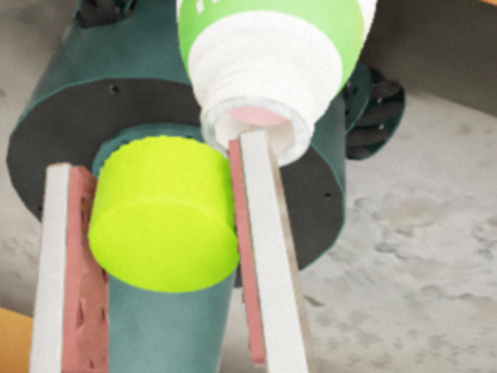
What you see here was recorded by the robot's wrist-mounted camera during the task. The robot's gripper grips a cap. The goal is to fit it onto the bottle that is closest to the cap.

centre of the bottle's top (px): [254, 134]
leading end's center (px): [170, 188]
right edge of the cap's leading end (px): [242, 197]
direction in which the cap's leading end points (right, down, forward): [0.10, -0.63, 0.77]
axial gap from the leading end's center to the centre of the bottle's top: 18.0 mm
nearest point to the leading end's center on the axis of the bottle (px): [246, 198]
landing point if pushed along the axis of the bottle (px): [184, 127]
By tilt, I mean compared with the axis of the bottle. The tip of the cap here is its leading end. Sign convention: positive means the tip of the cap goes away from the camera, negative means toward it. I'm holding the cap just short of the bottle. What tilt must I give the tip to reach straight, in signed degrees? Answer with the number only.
-7
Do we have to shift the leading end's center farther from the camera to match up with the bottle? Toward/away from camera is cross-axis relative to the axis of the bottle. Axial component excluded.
no
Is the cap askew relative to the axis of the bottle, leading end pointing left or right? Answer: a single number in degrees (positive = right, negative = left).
-7
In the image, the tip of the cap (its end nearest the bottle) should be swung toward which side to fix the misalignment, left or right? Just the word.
right
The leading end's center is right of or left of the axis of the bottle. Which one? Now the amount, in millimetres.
16.3 mm left
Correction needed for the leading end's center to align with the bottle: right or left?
right
